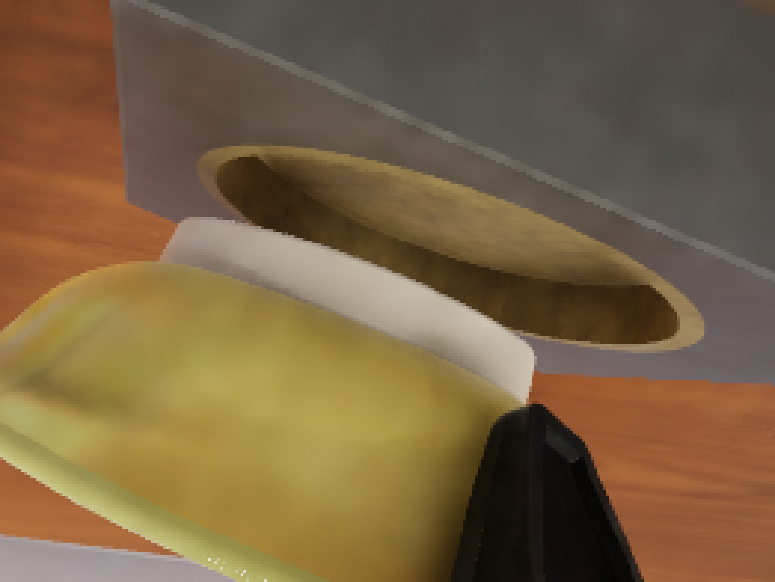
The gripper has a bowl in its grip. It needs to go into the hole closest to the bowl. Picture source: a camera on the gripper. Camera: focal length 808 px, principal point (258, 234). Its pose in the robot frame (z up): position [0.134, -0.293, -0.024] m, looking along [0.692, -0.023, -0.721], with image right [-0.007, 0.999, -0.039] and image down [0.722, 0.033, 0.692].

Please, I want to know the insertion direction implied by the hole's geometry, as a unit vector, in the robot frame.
[-0.53, 0.33, -0.78]
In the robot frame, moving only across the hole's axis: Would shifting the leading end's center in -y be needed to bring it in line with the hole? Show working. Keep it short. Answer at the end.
Move right ≈ 11.5 mm, along [0.12, 0.94, 0.31]
Move away from the camera ≈ 6.4 mm, along [0.84, 0.08, -0.54]
y: 11.5 × 0.94 + 6.4 × 0.08 = 11.3 mm
Answer: no
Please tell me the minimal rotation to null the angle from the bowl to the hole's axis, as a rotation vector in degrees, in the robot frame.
[-1, -1, 0]
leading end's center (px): (350, 292)
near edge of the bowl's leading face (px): (354, 255)
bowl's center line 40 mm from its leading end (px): (271, 502)
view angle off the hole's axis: 77 deg
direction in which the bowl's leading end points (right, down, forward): [0.37, -0.91, 0.18]
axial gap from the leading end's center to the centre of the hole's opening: 12.2 mm
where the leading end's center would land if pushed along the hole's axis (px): (372, 232)
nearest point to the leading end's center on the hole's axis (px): (407, 319)
